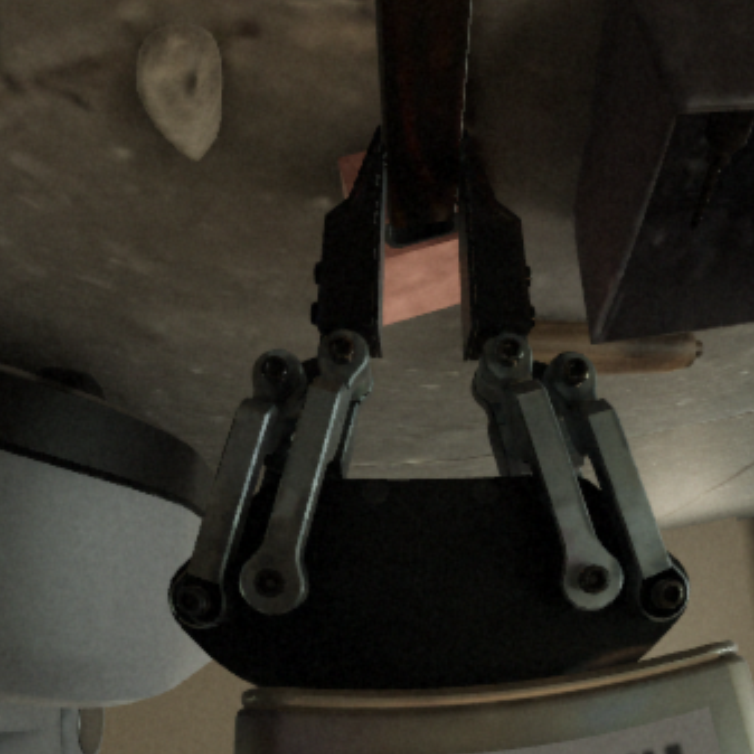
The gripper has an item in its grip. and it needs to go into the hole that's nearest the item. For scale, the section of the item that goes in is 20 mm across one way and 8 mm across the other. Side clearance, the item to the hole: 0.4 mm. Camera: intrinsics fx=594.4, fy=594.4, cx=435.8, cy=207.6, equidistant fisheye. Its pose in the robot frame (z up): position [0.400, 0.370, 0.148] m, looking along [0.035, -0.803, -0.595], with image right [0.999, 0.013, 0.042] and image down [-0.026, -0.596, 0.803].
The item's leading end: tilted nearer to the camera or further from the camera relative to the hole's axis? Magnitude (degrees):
Nearer, 1°
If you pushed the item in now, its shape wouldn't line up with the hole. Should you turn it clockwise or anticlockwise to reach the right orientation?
Turn it anticlockwise.
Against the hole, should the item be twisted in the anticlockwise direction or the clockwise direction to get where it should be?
anticlockwise
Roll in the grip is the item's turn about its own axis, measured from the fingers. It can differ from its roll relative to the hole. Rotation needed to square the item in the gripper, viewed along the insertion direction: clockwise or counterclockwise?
Clockwise
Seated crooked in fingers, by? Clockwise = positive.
-11°
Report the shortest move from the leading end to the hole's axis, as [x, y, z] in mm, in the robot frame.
[0.3, 0.0, -4.2]
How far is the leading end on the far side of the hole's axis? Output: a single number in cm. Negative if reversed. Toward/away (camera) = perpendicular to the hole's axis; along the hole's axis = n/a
-0.42
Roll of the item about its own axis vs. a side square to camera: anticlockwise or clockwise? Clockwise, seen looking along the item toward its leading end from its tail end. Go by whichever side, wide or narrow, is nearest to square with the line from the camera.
Anticlockwise
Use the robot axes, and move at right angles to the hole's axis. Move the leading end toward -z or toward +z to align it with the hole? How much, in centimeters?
-z, 0.42 cm
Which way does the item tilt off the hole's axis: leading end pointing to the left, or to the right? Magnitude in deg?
Left, 1°
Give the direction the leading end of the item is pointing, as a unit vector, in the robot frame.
[-0.01, -1.00, 0.02]
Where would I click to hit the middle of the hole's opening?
[422, 227]
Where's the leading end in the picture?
[421, 213]
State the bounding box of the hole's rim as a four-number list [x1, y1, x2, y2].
[389, 211, 454, 244]
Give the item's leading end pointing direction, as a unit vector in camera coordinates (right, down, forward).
[-0.03, 0.61, 0.79]
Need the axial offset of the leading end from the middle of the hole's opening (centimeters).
1.33 cm
